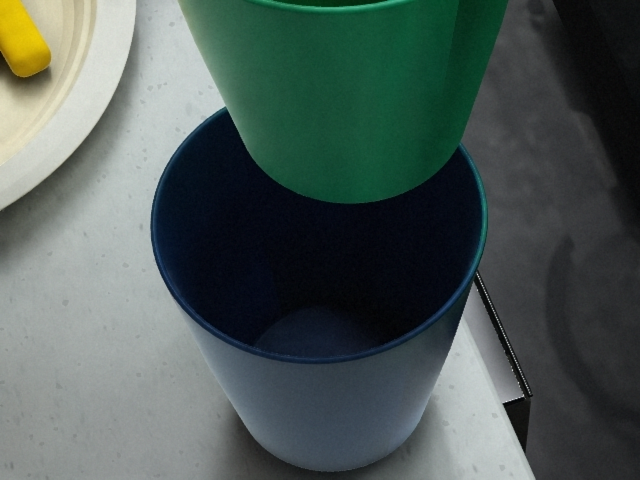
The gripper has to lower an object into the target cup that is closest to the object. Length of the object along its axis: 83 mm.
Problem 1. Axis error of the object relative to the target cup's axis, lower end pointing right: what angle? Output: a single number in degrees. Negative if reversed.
0
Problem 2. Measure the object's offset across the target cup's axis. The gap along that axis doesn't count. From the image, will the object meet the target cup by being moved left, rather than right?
Yes
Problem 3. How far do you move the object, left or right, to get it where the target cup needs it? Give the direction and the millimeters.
9 mm left
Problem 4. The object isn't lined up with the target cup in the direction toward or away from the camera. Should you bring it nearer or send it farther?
Nearer
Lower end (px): (352, 109)
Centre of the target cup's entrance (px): (318, 214)
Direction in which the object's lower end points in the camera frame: [0.05, 0.54, 0.84]
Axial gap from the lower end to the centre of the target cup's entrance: 31 mm
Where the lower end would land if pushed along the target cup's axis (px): (356, 185)
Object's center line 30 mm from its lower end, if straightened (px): (348, 25)
